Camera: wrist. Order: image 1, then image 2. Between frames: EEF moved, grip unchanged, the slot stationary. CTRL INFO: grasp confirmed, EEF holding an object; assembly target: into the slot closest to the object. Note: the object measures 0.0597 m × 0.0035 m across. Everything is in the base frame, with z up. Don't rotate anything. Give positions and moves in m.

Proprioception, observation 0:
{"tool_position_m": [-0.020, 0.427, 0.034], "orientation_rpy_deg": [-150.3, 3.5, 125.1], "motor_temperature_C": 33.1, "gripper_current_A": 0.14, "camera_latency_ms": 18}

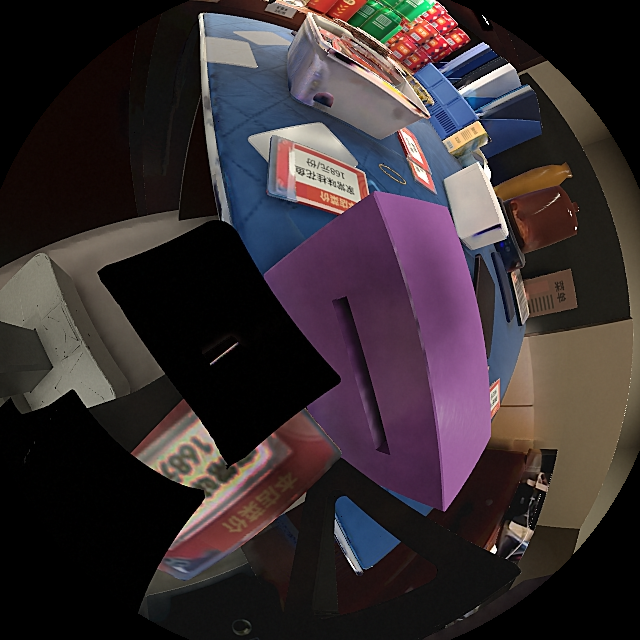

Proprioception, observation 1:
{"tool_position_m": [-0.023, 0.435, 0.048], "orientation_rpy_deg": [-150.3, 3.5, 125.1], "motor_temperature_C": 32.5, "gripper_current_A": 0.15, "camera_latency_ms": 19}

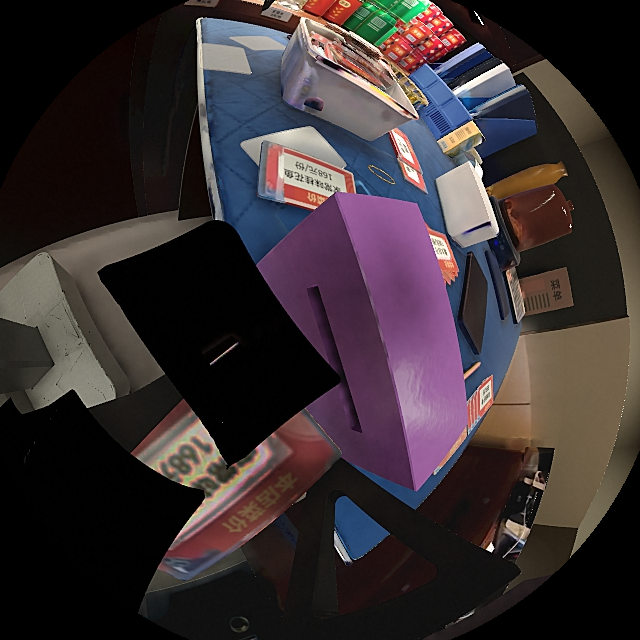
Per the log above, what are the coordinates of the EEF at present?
[-0.023, 0.435, 0.048]
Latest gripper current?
0.15 A
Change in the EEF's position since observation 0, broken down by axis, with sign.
[-0.003, 0.008, 0.014]
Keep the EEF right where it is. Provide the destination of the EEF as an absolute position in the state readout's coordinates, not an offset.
[-0.023, 0.435, 0.048]
